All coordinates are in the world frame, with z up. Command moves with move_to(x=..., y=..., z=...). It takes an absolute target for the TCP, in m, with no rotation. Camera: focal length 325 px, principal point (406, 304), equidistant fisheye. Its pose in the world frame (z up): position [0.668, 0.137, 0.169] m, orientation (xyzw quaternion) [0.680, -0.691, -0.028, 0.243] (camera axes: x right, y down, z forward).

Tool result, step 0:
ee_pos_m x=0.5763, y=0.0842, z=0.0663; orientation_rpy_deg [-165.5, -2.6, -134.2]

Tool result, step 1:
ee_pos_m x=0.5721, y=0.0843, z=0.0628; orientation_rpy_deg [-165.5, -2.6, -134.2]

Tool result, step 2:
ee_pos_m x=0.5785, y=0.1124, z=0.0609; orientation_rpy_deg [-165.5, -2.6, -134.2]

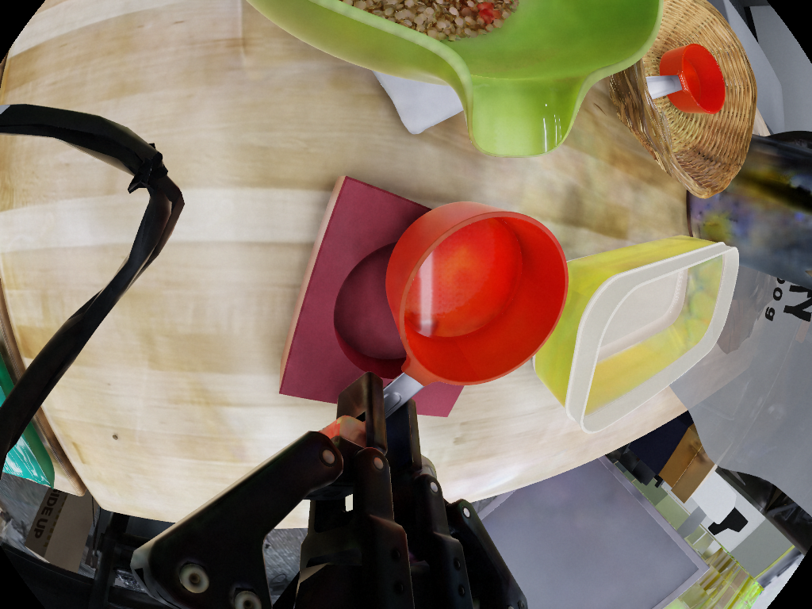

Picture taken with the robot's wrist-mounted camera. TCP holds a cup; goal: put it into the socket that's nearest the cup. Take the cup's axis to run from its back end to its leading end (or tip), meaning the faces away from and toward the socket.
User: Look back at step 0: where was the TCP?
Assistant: x=0.5763, y=0.0842, z=0.0663
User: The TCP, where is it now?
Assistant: x=0.5785, y=0.1124, z=0.0609
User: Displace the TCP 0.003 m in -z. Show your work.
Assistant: Now at x=0.5785, y=0.1124, z=0.0609
Move by x=0.0000, y=0.0000, z=-0.0030
x: 0.5785 + 0.0000 = 0.5785
y: 0.1124 + 0.0000 = 0.1124
z: 0.0609 - 0.0030 = 0.0579
Answer: move_to(x=0.5785, y=0.1124, z=0.0579)
